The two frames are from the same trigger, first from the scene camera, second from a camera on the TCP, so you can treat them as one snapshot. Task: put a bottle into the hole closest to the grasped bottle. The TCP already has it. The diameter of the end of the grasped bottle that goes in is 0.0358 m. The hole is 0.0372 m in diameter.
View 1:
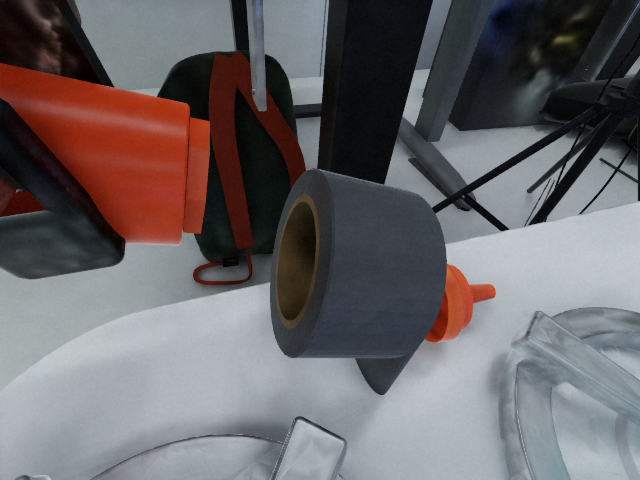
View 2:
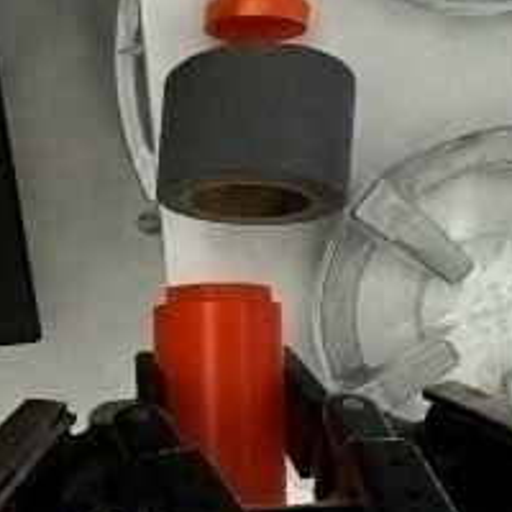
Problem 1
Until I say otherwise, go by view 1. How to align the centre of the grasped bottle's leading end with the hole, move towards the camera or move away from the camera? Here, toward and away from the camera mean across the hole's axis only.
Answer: away

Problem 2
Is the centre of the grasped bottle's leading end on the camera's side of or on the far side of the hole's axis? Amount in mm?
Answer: camera's side, 5 mm

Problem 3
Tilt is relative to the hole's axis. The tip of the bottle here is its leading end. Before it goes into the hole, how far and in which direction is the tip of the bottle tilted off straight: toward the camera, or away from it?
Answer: 3° away from the camera

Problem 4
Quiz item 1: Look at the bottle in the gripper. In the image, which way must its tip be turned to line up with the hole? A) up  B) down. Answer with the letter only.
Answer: B

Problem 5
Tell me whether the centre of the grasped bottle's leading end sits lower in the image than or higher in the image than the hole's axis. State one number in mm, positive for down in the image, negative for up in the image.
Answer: -19

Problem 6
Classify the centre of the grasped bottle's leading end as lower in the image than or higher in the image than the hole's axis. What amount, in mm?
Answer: higher, 19 mm
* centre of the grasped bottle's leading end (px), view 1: (203,179)
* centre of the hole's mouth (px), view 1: (293,259)
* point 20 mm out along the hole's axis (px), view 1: (228,251)
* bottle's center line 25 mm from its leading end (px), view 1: (89,164)
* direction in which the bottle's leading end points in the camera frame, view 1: [0.91, 0.07, 0.41]
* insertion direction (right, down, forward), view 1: [0.92, 0.14, 0.37]
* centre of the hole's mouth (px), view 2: (249,202)
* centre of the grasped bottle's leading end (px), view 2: (216,288)
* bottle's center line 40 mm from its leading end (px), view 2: (217,433)
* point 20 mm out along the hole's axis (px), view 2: (244,267)
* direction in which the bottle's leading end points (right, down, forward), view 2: [0.00, -1.00, 0.02]
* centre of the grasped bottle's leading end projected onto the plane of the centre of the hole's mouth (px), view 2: (224,184)
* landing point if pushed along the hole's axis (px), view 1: (308,200)
